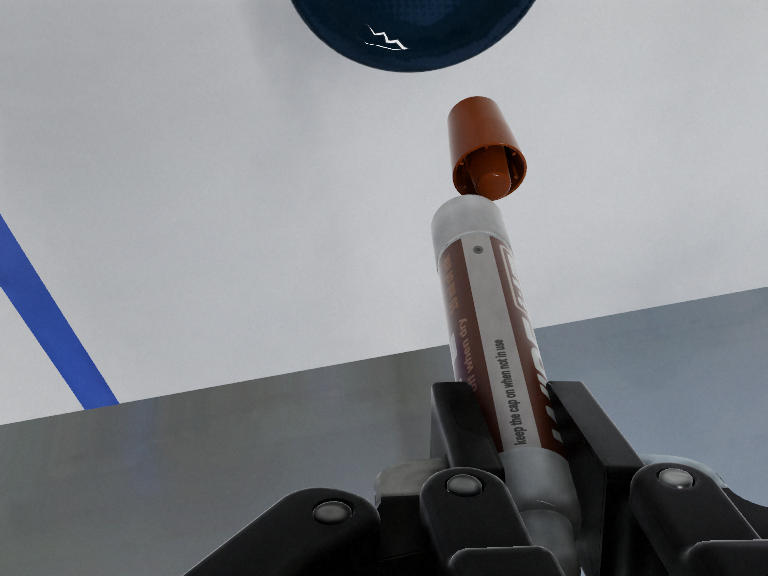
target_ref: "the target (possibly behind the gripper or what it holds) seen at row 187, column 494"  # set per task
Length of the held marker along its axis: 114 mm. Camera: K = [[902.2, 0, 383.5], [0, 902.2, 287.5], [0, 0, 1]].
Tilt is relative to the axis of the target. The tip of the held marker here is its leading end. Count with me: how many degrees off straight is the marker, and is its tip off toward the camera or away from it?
10 degrees, away from the camera.

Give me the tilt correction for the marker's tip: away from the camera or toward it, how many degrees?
Toward the camera, 10°

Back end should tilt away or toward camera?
away

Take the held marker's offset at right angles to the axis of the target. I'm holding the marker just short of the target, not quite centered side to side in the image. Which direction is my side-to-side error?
Leftward.

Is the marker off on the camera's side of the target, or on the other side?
the other side
